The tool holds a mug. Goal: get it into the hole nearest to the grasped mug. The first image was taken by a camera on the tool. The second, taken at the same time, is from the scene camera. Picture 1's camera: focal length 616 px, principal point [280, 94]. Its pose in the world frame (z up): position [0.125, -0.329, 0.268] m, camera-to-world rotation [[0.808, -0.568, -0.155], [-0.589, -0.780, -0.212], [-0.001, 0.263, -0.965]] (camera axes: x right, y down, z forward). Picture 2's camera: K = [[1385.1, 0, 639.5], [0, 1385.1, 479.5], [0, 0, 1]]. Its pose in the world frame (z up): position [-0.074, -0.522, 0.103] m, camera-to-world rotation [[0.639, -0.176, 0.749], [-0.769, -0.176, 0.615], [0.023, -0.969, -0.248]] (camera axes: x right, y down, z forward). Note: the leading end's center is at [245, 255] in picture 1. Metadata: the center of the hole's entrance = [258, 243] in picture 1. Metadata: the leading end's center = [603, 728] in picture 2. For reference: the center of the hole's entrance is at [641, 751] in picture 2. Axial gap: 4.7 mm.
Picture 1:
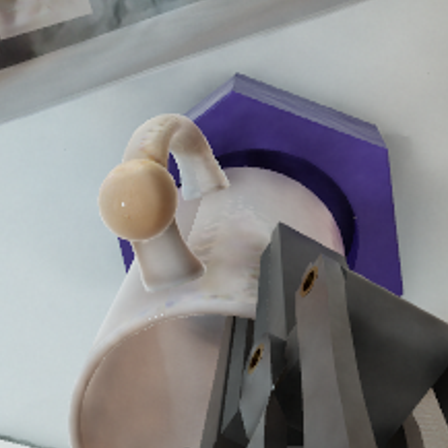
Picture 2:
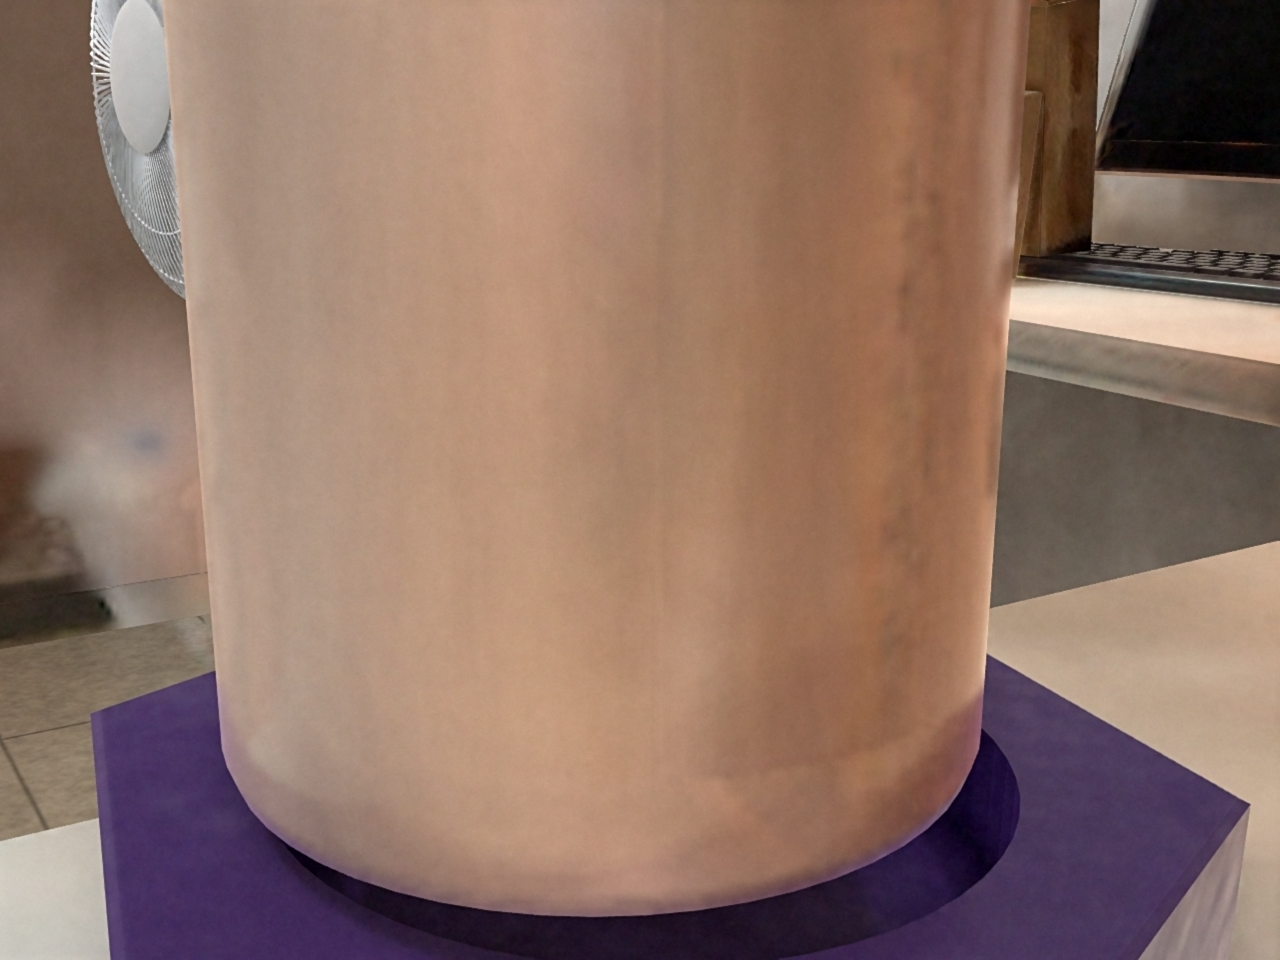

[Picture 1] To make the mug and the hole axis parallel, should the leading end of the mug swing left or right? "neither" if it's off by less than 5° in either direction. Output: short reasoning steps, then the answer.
Leading end at [245, 255]
30 mm back along its center line: [239, 296]
If it were straight, that would be at [241, 296]
The difference has a component of 1.8 px left
At about 2.68 px/mm, that's 1.8 / 2.68 = 0.7 mm
Its rear end leans asin(0.7 / 30) = 1° that way, so its leading end points right
=> neither

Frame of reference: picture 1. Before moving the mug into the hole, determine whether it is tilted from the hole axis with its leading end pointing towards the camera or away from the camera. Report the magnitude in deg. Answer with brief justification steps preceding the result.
Leading end at [245, 255]
30 mm back along its center line: [239, 296]
If it were straight, that would be at [241, 296]
The difference has a component of 0.1 px towards the camera
At about 2.36 px/mm, that's 0.1 / 2.36 = 0.0 mm
Its rear end leans asin(0.0 / 30) = 0° that way
=> 0°

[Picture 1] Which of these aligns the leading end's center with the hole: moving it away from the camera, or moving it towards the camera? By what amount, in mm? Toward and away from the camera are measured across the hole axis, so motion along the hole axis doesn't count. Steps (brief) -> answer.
Picture 1: leading end at [245, 255], hole at [258, 243]
Picture 2: leading end at [603, 728], hole at [641, 751]
Let g be the gap along the axis, d the offset away from picture 1's camera, and s the offset to the right in picture 1
s ≈ -5.0 mm
In picture 1 it looks 5.1 mm out along the axis: 0.48 g + 0.88 d + 0.02 s = 5.1
In picture 2 it looks 2.5 mm out along the axis: 0.9 g - 0.42 d + 0.07 s = 2.5
Solving: g = 4.7 mm, d = 3.3 mm
=> towards, 3.3 mm
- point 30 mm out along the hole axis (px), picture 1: [255, 282]
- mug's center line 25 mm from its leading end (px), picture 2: [602, 515]
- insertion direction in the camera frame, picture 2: [-0.02, 0.97, 0.25]
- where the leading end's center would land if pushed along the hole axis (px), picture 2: [603, 766]
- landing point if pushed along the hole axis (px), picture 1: [246, 249]
